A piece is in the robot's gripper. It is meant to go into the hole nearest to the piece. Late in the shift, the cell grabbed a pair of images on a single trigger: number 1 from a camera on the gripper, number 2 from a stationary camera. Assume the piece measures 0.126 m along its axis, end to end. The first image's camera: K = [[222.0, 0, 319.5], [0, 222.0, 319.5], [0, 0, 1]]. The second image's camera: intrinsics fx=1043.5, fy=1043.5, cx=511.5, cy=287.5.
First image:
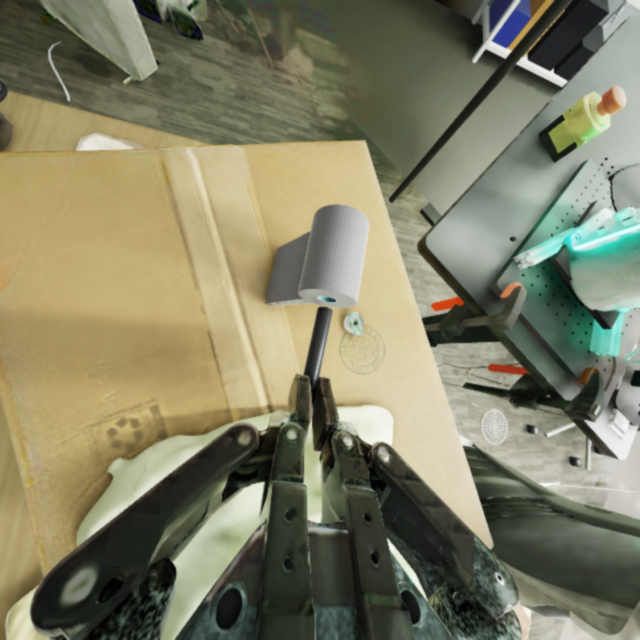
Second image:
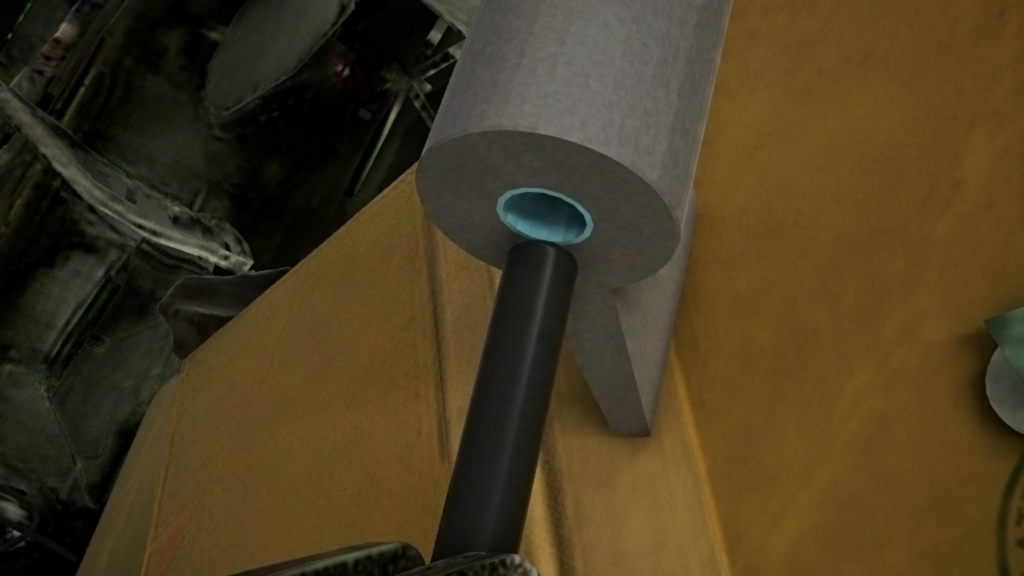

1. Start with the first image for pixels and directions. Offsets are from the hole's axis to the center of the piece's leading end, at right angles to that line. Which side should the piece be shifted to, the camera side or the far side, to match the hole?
The camera side, 1.6 mm.

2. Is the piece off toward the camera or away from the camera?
away from the camera

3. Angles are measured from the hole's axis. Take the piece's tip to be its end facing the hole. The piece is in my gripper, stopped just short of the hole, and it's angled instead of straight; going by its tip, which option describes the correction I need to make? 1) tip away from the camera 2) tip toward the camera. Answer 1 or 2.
1

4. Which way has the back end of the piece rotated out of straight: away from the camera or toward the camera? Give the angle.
Away from the camera, 4°

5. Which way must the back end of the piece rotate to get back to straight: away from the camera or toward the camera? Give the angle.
Toward the camera, 4°
